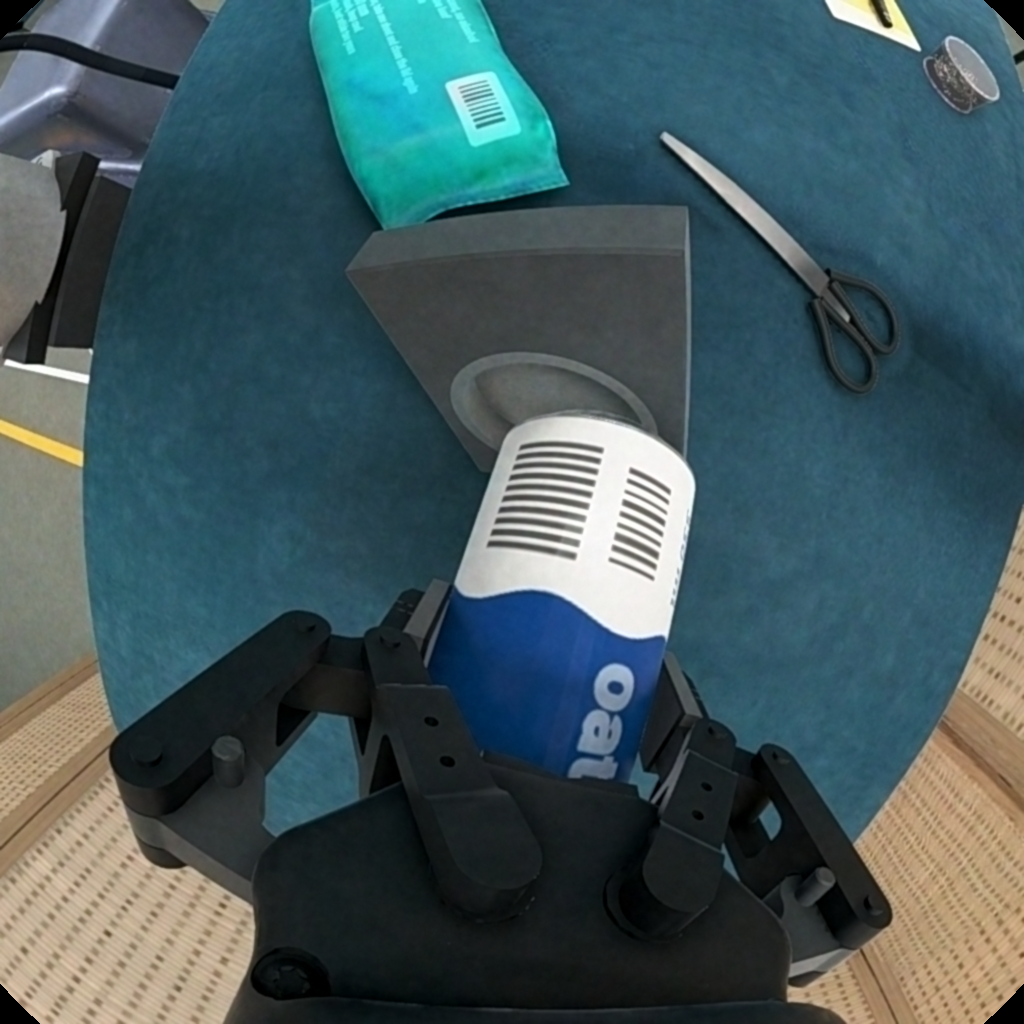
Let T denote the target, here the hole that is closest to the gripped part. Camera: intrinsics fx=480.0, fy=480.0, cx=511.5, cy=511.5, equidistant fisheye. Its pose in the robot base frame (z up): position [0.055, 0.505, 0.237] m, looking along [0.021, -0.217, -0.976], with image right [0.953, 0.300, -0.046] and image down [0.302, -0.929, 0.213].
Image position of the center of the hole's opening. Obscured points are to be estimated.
(551, 424)
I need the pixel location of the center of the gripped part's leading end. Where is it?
(602, 453)
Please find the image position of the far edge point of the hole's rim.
(545, 465)
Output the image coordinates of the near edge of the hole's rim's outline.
(560, 367)
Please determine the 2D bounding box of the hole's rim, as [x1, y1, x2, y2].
[463, 362, 644, 471]
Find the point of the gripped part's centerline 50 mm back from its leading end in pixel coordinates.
(565, 595)
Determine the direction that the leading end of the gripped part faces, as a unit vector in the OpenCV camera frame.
[0.29, -0.89, 0.34]
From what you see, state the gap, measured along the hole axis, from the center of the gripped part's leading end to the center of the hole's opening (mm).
8.5 mm
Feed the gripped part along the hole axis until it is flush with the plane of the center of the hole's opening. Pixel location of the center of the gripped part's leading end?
(607, 432)
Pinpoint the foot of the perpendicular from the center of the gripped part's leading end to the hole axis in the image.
(545, 444)
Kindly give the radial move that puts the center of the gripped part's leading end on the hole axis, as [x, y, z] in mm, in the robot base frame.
[-18.9, -3.4, -5.4]
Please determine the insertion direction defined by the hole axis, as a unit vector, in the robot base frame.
[0.00, 0.84, -0.54]
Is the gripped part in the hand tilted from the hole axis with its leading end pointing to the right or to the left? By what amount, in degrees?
Right, 0.7 deg
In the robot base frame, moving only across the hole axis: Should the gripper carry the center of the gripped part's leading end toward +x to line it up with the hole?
No
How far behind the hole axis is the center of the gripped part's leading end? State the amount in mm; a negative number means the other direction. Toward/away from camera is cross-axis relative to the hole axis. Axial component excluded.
-4.1
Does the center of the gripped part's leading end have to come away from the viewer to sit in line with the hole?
Yes
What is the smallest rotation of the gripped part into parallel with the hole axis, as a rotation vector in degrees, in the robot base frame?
[0, 0, 1]
